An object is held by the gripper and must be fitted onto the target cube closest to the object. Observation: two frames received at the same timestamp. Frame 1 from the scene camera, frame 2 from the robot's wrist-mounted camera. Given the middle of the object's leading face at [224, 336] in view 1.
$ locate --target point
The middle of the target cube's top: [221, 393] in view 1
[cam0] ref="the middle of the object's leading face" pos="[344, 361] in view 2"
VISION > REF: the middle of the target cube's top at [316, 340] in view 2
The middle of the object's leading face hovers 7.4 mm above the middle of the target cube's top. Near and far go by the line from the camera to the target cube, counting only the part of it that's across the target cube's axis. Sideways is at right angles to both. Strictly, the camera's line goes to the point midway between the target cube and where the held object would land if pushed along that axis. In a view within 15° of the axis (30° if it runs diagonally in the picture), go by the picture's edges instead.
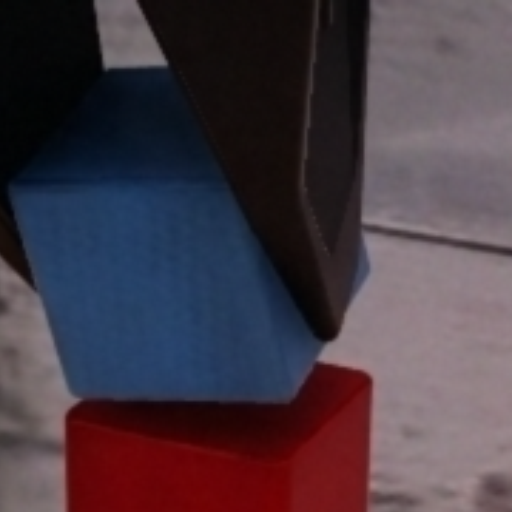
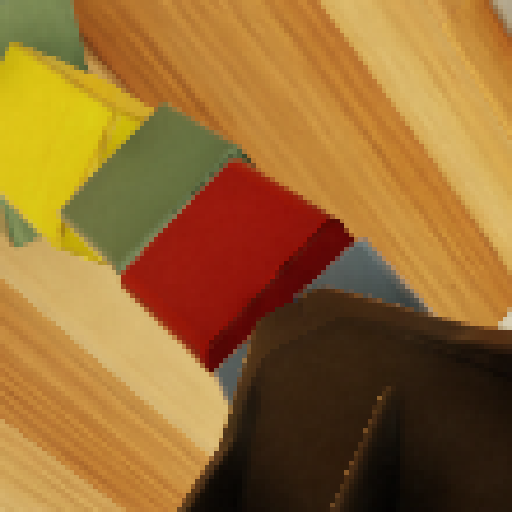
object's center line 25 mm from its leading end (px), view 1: [175, 151]
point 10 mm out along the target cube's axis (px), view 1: [222, 316]
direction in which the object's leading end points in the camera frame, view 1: [0.19, 0.82, 0.54]
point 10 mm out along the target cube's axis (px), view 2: [353, 368]
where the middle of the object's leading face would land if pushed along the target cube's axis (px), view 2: [317, 340]
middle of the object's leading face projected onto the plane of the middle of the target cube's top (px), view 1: [223, 392]

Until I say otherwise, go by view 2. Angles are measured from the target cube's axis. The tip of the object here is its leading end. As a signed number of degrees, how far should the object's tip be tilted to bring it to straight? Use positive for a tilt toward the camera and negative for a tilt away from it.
+11°

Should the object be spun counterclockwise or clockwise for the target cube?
Clockwise

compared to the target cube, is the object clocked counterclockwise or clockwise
counterclockwise

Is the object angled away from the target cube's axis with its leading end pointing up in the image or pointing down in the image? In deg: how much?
up, 10°

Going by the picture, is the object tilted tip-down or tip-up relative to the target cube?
tip-up

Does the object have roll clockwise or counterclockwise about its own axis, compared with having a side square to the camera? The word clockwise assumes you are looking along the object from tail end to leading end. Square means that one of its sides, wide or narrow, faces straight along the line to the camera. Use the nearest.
counterclockwise

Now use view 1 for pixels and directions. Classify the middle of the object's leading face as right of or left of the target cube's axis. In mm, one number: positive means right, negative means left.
0.2
